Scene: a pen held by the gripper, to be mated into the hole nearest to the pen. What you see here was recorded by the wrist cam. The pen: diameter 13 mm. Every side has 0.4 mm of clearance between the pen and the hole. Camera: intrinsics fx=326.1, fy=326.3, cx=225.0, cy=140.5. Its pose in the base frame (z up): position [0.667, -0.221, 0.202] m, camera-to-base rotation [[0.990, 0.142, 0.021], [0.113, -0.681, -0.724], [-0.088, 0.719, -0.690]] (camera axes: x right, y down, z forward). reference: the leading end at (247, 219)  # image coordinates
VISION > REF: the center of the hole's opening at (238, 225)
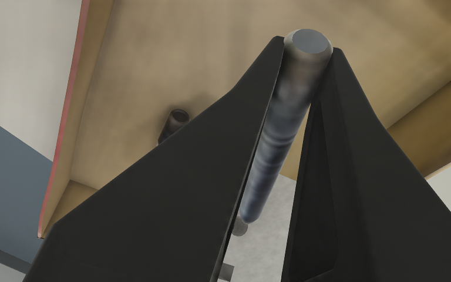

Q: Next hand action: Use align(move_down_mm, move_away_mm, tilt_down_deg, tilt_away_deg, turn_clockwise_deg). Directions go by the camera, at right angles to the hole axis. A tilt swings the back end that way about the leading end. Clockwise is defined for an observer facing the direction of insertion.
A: align(4.3, -1.8, 17, 20, 0)

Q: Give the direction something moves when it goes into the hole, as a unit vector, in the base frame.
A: [-0.32, -0.83, -0.46]

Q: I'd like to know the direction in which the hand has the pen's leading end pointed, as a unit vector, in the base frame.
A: [0.04, -0.98, -0.21]

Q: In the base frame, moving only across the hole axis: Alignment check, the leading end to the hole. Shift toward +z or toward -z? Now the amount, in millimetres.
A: +z, 4.1 mm

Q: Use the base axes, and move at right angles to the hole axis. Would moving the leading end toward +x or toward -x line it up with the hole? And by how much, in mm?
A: -x, 1.5 mm
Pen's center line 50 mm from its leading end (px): (257, 189)
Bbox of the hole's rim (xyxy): [228, 214, 248, 236]
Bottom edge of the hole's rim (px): (237, 236)
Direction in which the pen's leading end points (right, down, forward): [-0.05, 0.52, 0.86]
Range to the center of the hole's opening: 22.4 cm
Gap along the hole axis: 8.6 mm
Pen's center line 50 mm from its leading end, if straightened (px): (289, 222)
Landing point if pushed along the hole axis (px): (241, 219)
